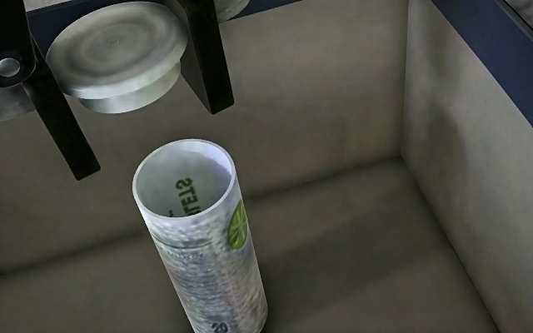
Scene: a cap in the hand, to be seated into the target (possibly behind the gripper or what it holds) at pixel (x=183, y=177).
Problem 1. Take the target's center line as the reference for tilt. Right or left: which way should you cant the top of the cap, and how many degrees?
Right, 2 degrees

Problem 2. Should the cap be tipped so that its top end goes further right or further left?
right

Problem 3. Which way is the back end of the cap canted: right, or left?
It's canted left.

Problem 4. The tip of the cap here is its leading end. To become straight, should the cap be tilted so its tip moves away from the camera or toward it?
It should be tilted so its tip moves away from the camera.

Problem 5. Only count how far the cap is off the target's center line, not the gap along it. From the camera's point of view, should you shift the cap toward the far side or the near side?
The near side

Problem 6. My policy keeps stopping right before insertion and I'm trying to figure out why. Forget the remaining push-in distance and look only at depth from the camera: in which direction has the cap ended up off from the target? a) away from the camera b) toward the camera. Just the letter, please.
a

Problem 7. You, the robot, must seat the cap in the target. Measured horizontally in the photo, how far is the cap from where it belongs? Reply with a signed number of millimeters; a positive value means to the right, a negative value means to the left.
-5 mm

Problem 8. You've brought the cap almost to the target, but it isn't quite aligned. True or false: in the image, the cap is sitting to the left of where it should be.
True
